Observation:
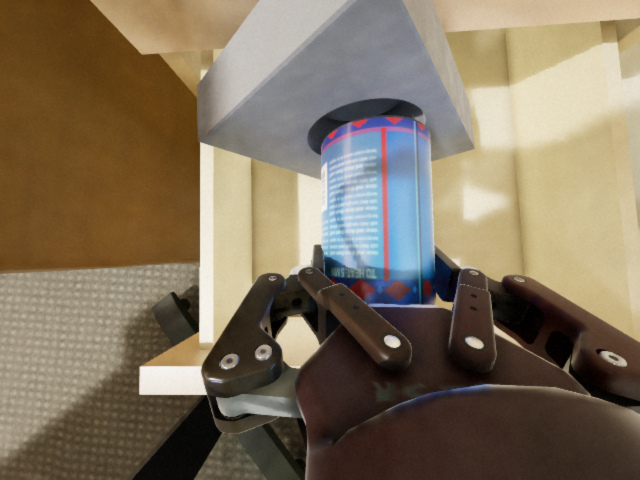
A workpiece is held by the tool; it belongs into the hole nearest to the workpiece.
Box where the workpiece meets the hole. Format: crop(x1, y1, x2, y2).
crop(220, 0, 510, 290)
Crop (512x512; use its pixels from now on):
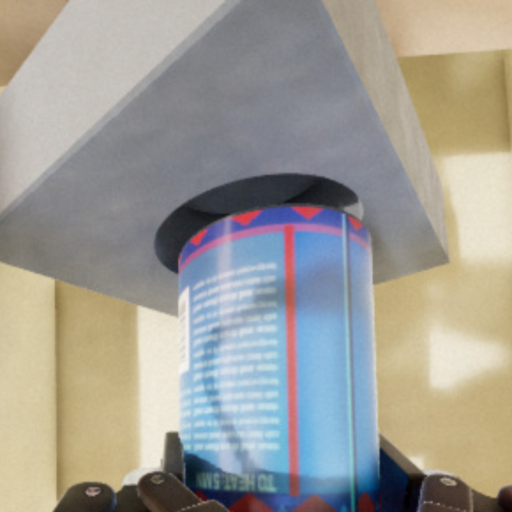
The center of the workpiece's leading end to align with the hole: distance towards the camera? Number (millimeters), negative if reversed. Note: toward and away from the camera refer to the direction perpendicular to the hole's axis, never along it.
10.0
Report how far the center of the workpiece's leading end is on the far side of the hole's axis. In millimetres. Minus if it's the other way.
10.0
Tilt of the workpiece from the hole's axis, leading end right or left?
right
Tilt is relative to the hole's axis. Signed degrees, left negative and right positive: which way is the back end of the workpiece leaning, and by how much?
-3°
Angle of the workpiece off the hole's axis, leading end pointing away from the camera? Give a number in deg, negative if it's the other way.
1
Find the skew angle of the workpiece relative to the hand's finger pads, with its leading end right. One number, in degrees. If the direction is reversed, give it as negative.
-1
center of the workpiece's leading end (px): (269, 257)
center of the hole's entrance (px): (253, 241)
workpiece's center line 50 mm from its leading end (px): (272, 380)
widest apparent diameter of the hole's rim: 212 px
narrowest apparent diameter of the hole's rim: 103 px
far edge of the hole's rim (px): (257, 281)
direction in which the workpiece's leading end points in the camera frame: [0.00, -1.00, 0.07]
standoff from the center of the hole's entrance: 2.6 mm
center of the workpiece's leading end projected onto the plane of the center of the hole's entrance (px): (269, 251)
